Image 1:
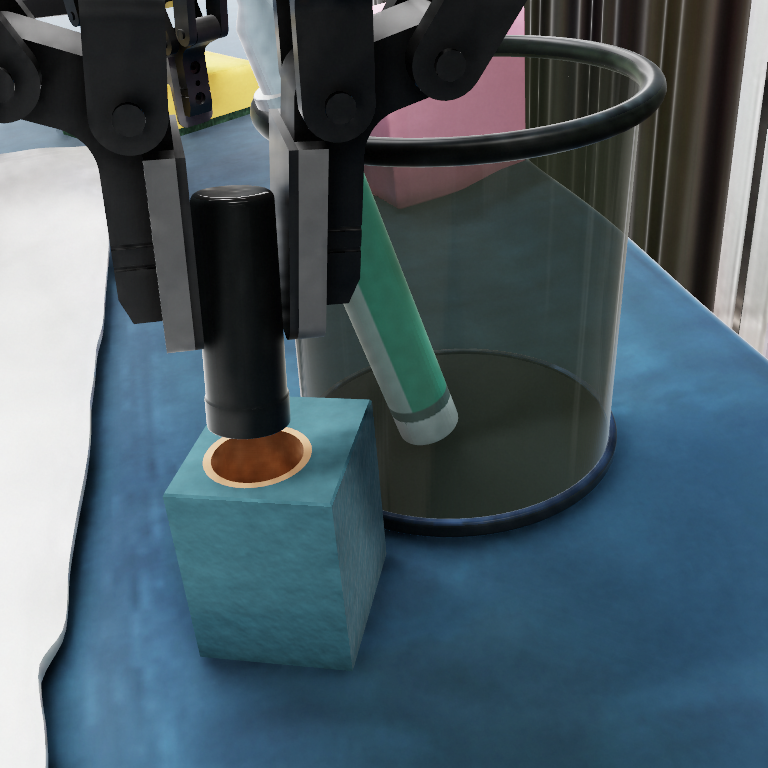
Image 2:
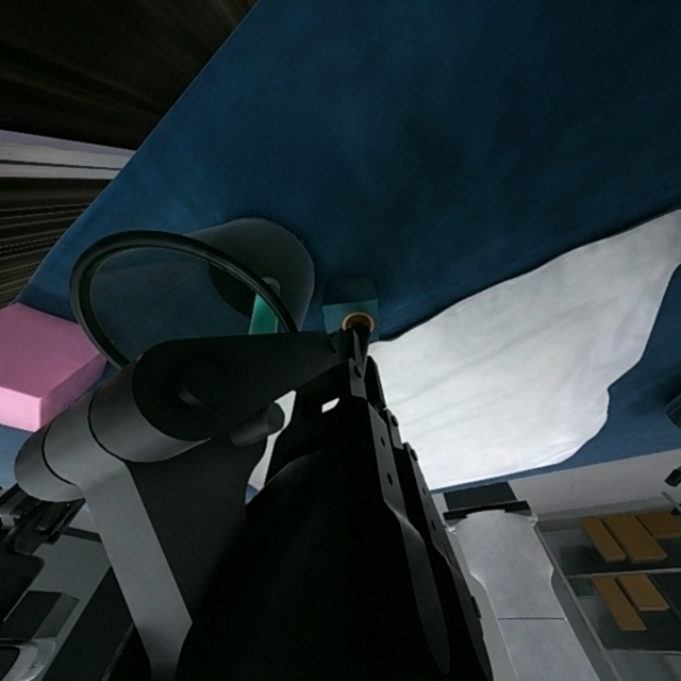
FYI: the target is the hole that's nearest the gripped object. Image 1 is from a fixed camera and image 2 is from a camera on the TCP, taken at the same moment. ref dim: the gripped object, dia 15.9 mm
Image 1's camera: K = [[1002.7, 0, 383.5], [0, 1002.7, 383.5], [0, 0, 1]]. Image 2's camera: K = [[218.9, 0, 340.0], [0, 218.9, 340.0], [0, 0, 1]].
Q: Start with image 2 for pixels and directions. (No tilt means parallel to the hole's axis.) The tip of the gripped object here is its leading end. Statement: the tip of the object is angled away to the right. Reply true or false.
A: true
